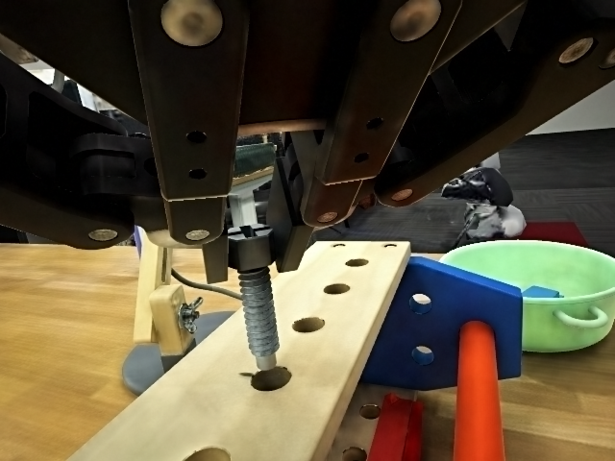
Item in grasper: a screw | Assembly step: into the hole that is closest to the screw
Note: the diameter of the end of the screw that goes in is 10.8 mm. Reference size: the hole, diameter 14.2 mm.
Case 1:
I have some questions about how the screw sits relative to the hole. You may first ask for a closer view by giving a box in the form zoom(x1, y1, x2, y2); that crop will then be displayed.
zoom(180, 290, 330, 440)
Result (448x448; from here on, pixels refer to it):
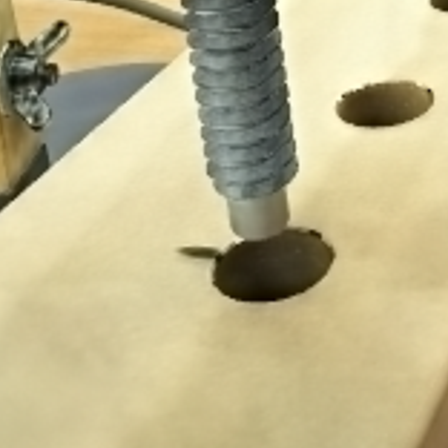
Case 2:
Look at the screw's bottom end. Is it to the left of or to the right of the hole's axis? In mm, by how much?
left, 0.7 mm
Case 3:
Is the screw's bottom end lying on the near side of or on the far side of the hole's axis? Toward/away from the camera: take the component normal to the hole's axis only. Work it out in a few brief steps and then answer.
Leading end at (260,224), hole at (272,263)
Gap along the axis ≈ 3.3 mm
Pushed straight in, it lands at (264,248)
Its miss has a component of 16.4 px to the far side
Scale that way ≈ 4.75 px/mm
Offset = 16.4 / 4.75 = 3.5 mm
Answer: far side
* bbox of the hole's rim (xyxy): [213, 228, 332, 301]
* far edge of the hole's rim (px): (267,230)
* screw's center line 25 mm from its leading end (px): (234,39)
